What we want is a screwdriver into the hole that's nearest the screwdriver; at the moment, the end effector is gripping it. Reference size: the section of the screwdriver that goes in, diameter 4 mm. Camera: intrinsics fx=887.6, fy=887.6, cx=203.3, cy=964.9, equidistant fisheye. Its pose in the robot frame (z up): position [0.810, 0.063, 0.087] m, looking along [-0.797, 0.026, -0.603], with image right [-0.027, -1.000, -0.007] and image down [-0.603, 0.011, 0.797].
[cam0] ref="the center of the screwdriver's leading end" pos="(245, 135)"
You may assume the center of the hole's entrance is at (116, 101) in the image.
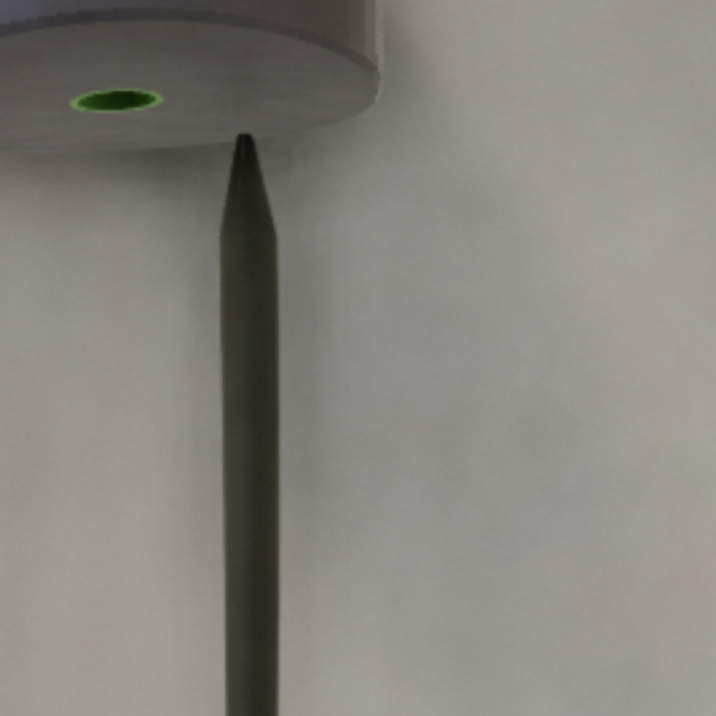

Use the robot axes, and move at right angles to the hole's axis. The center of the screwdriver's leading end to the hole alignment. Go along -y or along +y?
+y
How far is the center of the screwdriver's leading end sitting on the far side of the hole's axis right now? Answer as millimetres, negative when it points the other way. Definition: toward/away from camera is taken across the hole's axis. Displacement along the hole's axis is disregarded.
1.4
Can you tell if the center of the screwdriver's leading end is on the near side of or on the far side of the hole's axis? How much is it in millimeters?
far side, 1.4 mm
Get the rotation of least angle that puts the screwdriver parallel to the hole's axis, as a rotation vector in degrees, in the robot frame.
[0, -6, 0]
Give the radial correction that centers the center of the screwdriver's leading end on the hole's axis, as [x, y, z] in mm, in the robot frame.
[0.4, 8.1, 1.6]
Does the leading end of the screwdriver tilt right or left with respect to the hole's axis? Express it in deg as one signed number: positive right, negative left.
0.3
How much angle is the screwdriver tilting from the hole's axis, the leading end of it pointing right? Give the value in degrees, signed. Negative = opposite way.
0.3
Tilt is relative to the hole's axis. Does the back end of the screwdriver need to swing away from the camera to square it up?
Yes
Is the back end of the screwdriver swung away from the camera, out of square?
No
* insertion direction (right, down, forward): [-0.02, -0.77, -0.64]
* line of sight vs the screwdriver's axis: 70.7°
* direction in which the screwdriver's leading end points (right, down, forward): [-0.02, -0.83, -0.56]
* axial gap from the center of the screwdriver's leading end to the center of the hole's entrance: 2.6 mm
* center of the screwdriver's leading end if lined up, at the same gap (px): (118, 135)
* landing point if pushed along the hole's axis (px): (244, 102)
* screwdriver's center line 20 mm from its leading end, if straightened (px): (250, 403)
